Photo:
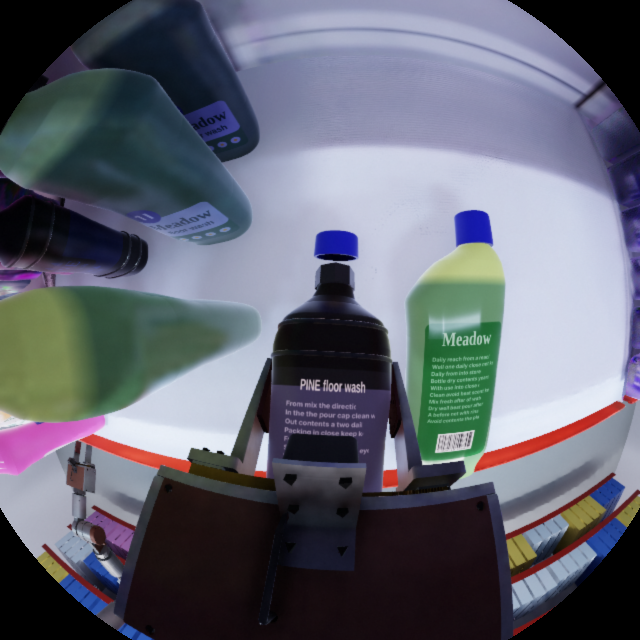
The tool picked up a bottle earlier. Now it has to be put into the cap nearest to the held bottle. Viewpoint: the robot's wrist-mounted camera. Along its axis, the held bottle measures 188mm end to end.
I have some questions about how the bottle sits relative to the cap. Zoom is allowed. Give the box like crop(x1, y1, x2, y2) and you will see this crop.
crop(250, 230, 430, 410)
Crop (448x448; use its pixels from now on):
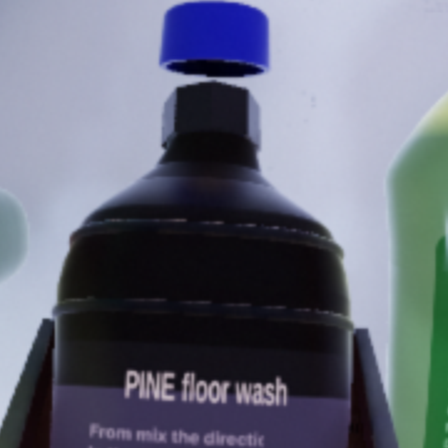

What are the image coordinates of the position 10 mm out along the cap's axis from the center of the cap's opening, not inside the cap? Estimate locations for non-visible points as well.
(213, 102)

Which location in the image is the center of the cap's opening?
(214, 68)

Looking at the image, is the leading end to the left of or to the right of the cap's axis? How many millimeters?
left, 0.3 mm

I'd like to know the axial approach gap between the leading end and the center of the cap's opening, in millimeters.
11.3 mm

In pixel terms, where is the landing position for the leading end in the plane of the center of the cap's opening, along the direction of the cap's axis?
(213, 65)

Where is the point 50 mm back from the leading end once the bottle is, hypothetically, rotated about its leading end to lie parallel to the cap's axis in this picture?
(204, 280)

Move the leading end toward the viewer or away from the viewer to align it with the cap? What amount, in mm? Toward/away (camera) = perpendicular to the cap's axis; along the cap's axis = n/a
Unclear from this view: somewhere between 0.0 mm and 18.0 mm away. I'd look again from closer, or from another side.

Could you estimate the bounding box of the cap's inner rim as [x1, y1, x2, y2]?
[165, 60, 263, 76]

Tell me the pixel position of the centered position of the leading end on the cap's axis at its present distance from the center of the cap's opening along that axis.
(213, 107)

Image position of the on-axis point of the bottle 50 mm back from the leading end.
(204, 277)

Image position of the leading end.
(211, 105)

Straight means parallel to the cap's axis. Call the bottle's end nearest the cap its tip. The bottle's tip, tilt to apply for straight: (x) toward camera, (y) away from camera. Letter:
x
